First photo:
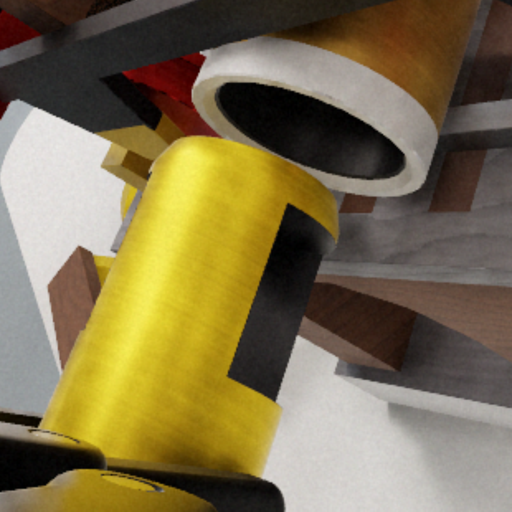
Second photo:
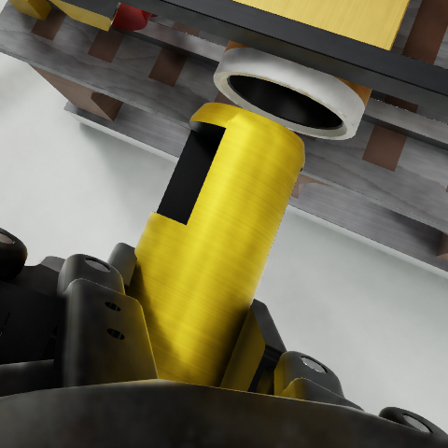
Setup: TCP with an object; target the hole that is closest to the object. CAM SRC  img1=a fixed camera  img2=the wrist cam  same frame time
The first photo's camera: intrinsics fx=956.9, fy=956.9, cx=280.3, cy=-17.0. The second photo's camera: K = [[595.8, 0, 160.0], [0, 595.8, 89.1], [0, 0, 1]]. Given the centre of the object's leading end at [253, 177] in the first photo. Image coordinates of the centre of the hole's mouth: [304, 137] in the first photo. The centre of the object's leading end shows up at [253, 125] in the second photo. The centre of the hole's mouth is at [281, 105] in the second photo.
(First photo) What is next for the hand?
Move the object 6 mm to the right and 2 mm nearer to the camera. Then push it straight in.
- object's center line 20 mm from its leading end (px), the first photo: [209, 296]
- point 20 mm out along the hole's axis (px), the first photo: [262, 252]
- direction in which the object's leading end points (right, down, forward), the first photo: [0.33, -0.81, 0.48]
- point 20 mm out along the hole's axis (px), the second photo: [253, 172]
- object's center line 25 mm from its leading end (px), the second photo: [217, 212]
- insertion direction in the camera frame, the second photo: [0.42, -0.89, 0.21]
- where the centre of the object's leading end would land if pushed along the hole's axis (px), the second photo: [265, 96]
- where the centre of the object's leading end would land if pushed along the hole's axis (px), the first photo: [272, 129]
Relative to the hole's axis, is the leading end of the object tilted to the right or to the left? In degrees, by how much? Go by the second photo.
1 degree left
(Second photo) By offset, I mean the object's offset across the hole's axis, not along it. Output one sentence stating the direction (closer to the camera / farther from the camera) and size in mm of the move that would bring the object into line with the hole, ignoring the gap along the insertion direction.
Move it 3 mm farther from the camera.
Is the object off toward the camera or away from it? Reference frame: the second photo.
toward
